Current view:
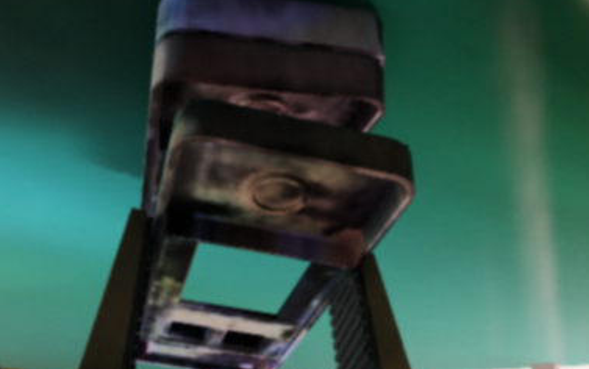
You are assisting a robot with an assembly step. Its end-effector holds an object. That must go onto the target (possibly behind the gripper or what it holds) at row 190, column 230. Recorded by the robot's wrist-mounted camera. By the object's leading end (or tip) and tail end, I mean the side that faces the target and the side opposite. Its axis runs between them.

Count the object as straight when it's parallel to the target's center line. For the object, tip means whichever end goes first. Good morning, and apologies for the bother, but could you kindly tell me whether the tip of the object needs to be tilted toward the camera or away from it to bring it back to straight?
Toward
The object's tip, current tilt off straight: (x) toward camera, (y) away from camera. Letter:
y
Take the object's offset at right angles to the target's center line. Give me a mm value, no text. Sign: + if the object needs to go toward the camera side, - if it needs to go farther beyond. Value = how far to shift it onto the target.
-4
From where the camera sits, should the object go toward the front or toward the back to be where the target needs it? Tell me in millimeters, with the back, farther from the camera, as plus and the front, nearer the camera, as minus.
+4 mm
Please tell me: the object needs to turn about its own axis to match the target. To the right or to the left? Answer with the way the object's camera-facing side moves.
Left
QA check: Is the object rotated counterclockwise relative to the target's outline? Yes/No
No
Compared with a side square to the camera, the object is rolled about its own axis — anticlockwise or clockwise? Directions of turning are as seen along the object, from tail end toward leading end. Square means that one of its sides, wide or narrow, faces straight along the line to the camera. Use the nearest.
Clockwise
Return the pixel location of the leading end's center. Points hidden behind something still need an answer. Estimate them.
(238, 260)
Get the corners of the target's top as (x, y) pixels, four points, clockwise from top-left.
(151, 75), (398, 102), (271, 249), (137, 240)
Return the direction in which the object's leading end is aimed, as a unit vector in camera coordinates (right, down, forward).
[0.06, -0.85, 0.53]
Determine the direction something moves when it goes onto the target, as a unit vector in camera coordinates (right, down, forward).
[0.02, -0.97, 0.26]
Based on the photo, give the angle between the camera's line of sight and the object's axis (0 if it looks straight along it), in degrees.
59 deg
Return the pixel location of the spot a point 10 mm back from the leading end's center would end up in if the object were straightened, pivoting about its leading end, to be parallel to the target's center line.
(237, 292)
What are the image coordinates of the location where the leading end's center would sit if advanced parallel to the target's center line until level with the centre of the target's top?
(239, 186)
